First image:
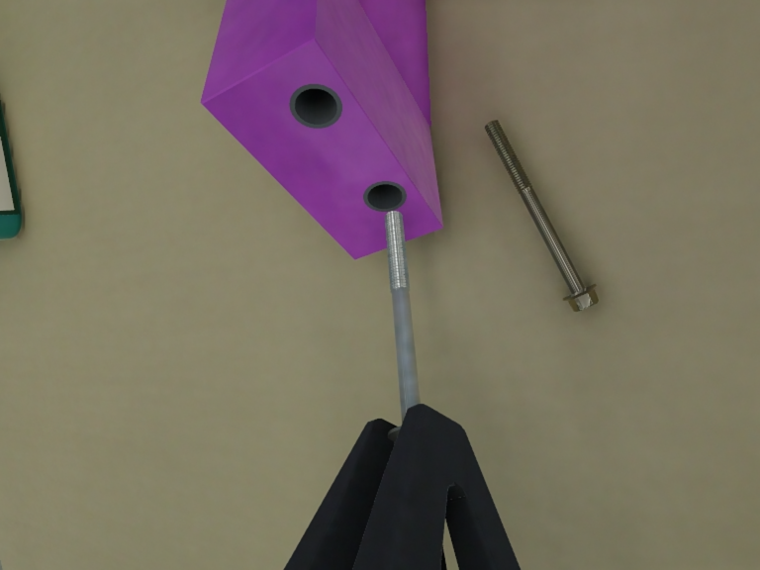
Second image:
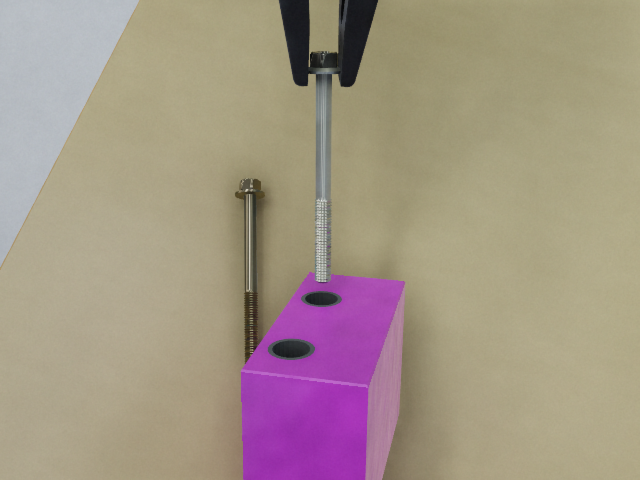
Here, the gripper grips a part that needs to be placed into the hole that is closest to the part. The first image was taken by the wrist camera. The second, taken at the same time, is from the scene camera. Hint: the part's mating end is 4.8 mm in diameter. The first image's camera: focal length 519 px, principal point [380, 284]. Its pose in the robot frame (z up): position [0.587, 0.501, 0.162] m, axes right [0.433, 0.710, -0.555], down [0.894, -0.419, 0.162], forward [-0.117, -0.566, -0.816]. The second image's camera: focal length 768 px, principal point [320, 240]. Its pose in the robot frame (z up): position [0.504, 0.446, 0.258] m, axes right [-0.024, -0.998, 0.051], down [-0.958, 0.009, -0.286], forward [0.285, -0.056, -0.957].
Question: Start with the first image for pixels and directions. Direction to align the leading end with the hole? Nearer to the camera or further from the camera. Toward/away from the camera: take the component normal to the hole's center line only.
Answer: nearer
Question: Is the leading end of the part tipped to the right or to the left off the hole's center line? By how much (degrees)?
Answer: 1 deg left
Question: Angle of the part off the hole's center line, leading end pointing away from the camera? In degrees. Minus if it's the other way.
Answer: -1
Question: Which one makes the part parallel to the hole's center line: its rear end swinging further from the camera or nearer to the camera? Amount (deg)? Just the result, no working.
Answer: 1 deg nearer
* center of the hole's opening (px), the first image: [384, 197]
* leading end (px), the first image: [393, 215]
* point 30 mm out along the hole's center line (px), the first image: [390, 290]
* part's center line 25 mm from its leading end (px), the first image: [400, 294]
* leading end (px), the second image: [322, 281]
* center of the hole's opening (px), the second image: [321, 298]
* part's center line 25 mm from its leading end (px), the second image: [323, 196]
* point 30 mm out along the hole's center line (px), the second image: [322, 196]
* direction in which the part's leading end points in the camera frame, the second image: [0.00, 0.96, 0.30]
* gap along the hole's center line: 3.9 mm
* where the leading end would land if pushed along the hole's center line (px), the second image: [322, 294]
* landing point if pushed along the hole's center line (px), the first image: [392, 204]
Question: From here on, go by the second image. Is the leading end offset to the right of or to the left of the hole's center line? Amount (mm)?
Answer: 0.3 mm right
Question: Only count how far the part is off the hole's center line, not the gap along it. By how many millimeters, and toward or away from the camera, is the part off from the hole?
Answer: 3.6 mm away from the camera.
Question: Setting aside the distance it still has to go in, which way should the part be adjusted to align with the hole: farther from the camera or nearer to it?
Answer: Nearer
